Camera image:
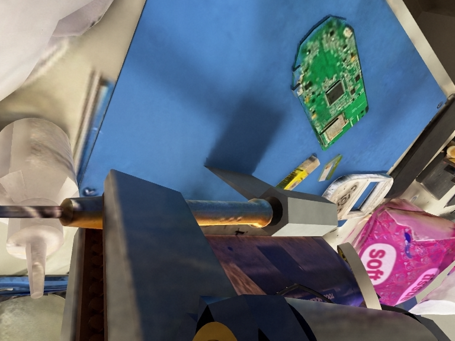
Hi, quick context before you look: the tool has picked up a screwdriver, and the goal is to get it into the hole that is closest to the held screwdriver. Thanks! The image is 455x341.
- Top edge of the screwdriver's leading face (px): (261, 198)
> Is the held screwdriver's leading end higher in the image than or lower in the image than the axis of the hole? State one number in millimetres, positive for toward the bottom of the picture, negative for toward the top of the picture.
+1.4
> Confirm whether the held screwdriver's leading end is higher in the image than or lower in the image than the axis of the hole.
Lower
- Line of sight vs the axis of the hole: 39 deg
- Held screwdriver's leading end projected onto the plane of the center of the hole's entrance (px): (264, 213)
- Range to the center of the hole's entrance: 15.2 cm
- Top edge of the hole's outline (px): (271, 196)
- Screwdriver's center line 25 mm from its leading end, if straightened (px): (226, 210)
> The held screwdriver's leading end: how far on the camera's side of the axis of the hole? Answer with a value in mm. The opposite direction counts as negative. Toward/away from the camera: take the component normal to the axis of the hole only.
-4.6
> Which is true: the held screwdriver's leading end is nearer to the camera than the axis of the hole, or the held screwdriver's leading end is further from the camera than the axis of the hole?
Further
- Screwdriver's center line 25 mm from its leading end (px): (235, 212)
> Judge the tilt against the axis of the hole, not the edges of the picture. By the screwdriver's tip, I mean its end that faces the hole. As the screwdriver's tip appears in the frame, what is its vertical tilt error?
Tip tilted up
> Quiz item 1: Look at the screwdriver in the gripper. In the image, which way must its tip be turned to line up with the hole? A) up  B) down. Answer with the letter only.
B
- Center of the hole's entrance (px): (270, 211)
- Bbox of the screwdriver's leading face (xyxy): [249, 198, 274, 227]
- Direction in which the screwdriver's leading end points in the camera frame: [0.57, 0.13, 0.81]
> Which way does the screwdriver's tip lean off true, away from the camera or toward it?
Away
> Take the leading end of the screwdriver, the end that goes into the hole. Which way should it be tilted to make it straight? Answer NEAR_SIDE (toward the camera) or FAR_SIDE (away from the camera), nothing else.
NEAR_SIDE
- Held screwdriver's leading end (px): (261, 213)
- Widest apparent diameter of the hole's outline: 30 px
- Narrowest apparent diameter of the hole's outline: 23 px
